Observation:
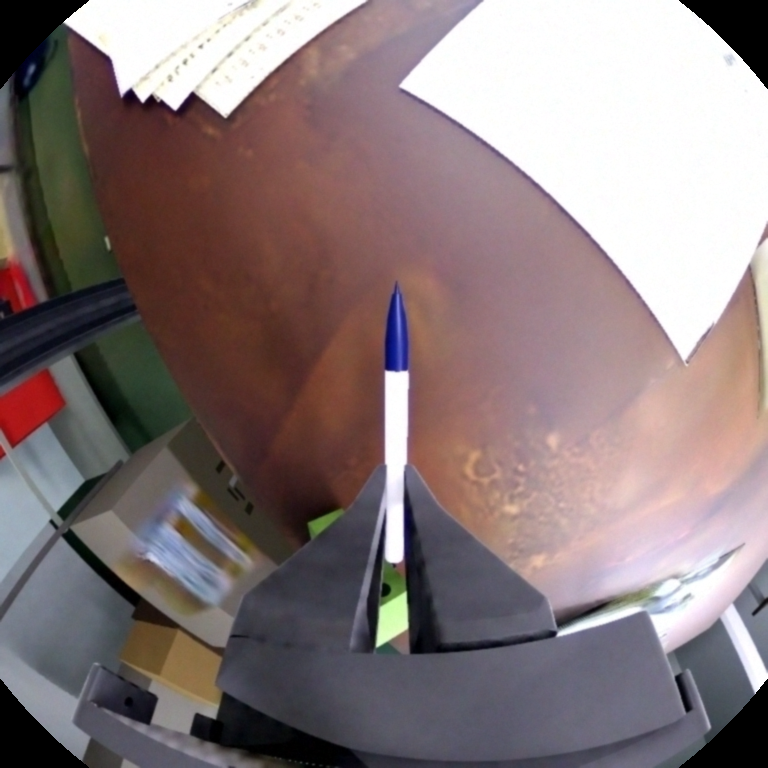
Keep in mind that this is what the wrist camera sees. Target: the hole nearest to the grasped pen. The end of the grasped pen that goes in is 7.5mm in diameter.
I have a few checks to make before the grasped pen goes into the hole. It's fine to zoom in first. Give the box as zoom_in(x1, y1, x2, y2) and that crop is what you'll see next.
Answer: zoom_in(310, 500, 440, 630)
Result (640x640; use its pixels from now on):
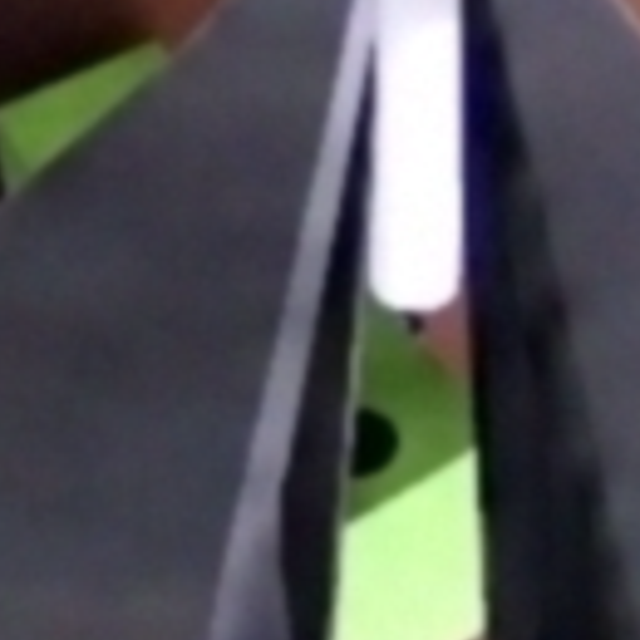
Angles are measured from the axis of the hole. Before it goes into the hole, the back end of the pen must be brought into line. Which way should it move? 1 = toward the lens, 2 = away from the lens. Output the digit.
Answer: 1
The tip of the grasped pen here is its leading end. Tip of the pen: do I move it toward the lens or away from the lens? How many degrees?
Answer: Away from the lens, 11°
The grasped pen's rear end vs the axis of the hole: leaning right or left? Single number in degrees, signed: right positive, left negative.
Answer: 0
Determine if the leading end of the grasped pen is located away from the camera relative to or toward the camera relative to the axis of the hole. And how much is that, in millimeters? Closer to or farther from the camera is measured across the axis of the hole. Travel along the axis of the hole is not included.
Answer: toward, 0.2 mm
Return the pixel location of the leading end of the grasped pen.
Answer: (413, 280)
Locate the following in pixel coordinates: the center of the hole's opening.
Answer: (355, 441)
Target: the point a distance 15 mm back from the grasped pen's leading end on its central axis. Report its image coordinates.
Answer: (416, 149)
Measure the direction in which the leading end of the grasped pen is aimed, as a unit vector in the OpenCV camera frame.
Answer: [0.00, 0.97, 0.25]
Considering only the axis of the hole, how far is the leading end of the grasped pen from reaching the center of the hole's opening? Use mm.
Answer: 29.2 mm
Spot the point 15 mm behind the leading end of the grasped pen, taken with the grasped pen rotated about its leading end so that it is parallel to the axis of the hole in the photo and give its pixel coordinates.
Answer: (416, 173)
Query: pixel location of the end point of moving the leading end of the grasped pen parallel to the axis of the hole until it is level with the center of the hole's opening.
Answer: (409, 443)
